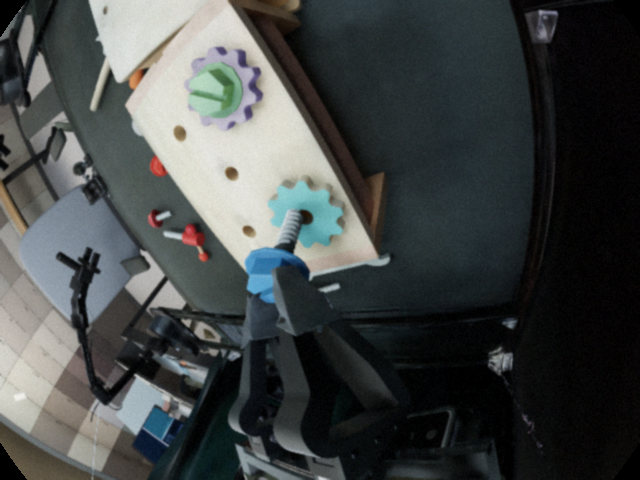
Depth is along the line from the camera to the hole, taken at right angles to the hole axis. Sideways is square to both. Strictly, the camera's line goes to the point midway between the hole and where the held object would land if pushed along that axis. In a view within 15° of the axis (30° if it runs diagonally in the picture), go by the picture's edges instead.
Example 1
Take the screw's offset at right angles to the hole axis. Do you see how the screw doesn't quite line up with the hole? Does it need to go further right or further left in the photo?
It needs to go further right.

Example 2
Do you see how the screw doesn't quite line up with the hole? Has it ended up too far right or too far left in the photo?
It's ended up too far left.

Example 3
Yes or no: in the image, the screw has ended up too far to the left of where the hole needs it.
Yes

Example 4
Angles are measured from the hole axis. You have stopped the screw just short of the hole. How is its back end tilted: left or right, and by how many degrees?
Right, 8°

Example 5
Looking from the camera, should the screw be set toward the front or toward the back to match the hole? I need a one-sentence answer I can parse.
It should be set toward the back.

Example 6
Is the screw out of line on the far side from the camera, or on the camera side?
On the camera side, 1 mm.

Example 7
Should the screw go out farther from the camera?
Yes
